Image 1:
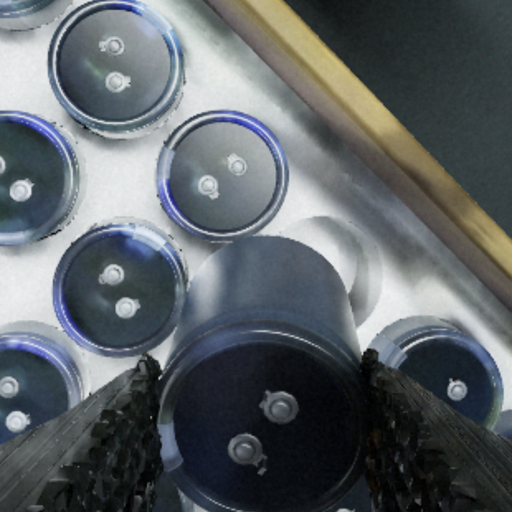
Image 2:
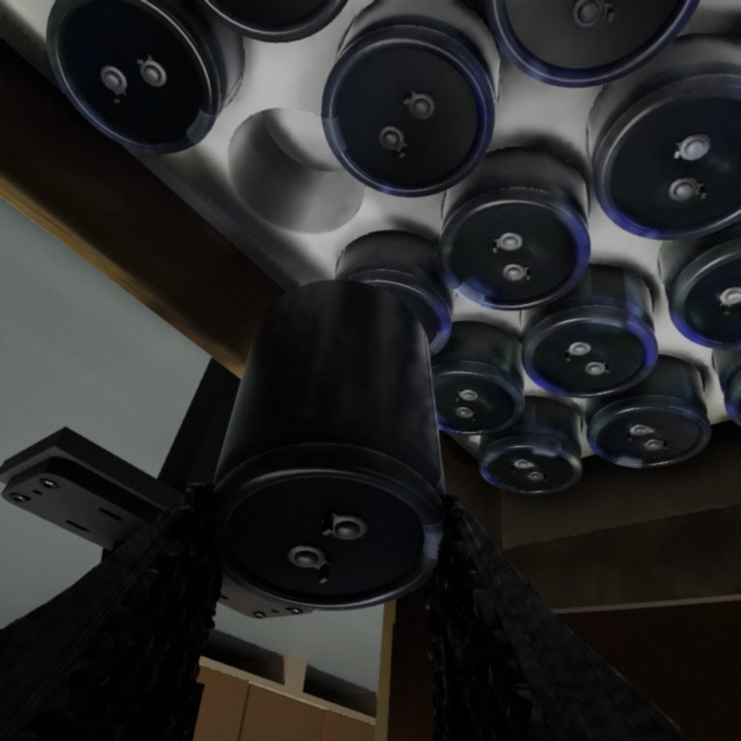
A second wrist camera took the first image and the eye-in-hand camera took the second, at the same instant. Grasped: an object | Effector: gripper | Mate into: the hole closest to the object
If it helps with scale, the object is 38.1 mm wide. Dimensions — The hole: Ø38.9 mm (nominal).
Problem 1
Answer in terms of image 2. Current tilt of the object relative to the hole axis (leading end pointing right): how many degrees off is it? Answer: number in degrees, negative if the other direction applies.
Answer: -5

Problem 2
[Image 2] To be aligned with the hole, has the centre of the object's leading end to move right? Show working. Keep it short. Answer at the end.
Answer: Leading end at (341, 353), hole at (295, 176)
Gap along the axis ≈ 59.9 mm
Pushed straight in, it lands at (383, 194)
Its miss has a component of 89.5 px right
Scale that way ≈ 3.6 px/mm
Offset = 89.5 / 3.6 = 24.9 mm
Answer: No

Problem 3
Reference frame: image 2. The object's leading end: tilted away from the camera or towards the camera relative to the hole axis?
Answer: Away
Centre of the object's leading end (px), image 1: (266, 312)
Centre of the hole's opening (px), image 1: (322, 278)
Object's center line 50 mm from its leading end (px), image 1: (262, 432)
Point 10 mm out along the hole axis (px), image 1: (328, 283)
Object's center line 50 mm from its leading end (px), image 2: (326, 547)
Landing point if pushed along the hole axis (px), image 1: (241, 276)
